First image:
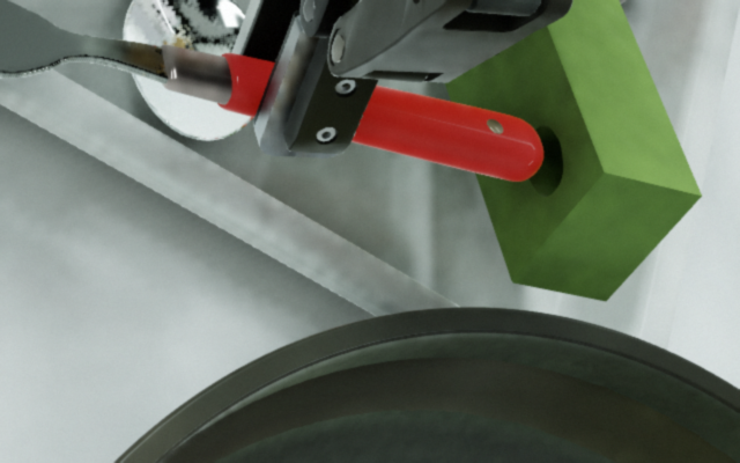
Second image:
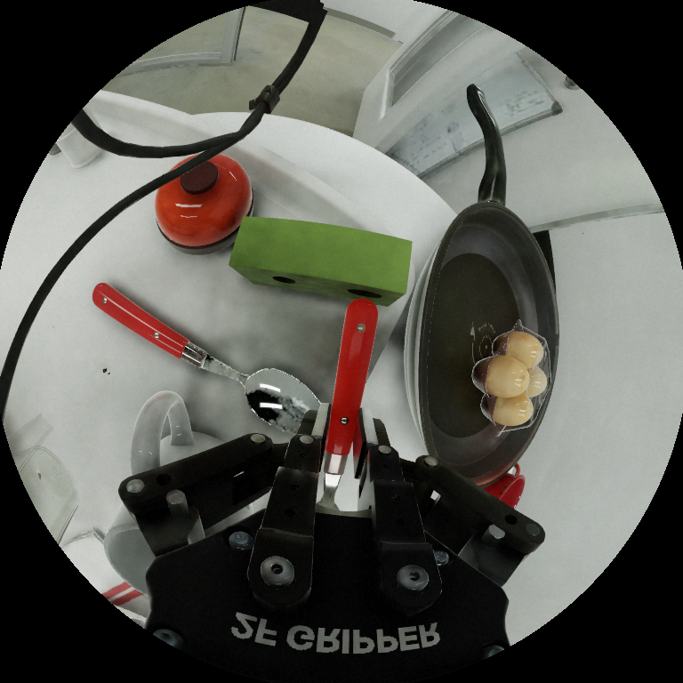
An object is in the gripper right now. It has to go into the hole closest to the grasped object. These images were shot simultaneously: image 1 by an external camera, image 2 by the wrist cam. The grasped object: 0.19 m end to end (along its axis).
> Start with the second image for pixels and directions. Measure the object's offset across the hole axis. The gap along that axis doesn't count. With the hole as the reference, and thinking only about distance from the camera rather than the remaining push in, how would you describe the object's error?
Closer to the camera than the target
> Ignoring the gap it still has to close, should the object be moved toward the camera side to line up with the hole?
No
